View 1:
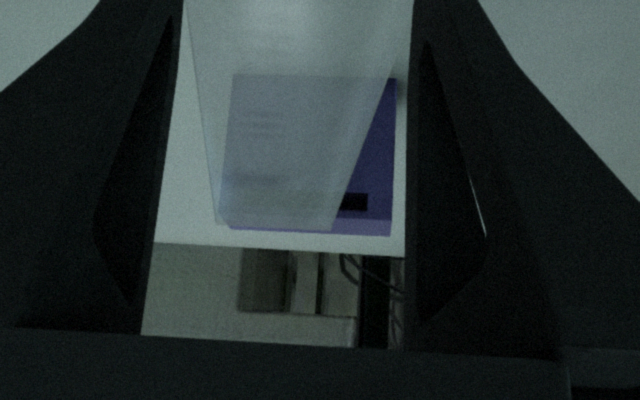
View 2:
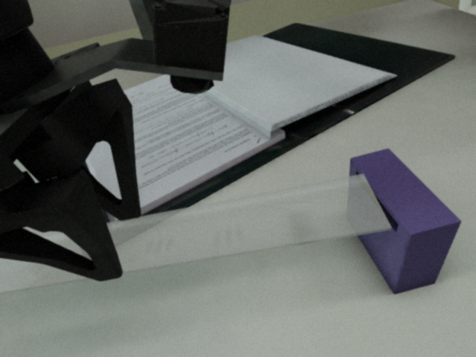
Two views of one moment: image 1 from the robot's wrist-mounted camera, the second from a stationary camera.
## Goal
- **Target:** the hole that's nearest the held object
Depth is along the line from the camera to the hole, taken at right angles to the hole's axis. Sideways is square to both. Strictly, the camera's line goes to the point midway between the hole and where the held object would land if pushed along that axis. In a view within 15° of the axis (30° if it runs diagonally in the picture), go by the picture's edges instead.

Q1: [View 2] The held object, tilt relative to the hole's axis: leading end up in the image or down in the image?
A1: Down
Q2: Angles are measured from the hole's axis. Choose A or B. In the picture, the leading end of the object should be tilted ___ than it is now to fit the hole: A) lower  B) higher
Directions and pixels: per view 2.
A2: B
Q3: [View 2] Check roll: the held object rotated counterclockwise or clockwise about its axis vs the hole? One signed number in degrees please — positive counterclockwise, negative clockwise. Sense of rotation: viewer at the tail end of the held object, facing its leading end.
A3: 2
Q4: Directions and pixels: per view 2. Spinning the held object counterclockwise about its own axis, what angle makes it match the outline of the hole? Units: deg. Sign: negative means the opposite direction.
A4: -2
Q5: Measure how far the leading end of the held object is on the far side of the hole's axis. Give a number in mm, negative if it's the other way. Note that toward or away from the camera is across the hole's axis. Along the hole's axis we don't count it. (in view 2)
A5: -16
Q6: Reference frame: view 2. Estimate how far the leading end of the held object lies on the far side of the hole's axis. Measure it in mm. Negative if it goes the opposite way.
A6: -16
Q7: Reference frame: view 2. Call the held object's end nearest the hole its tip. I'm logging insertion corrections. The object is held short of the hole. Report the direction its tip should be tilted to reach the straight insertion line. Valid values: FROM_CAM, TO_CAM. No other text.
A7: FROM_CAM
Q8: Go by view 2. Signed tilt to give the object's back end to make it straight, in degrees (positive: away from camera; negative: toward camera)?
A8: -9°
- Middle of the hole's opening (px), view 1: (305, 199)
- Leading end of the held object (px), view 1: (273, 225)
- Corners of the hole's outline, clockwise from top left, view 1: (245, 188), (368, 193), (367, 210), (243, 205)
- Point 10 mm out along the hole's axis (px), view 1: (303, 191)
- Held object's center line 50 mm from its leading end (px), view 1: (279, 177)
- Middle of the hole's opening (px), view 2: (374, 199)
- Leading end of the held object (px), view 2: (376, 199)
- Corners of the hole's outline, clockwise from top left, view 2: (356, 170), (398, 224), (396, 233), (355, 178)
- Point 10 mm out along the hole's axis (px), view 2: (358, 203)
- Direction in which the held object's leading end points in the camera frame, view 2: [0.97, -0.20, -0.15]
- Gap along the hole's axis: 6 mm
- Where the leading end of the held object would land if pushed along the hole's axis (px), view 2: (386, 196)
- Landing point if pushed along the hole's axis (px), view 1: (275, 229)
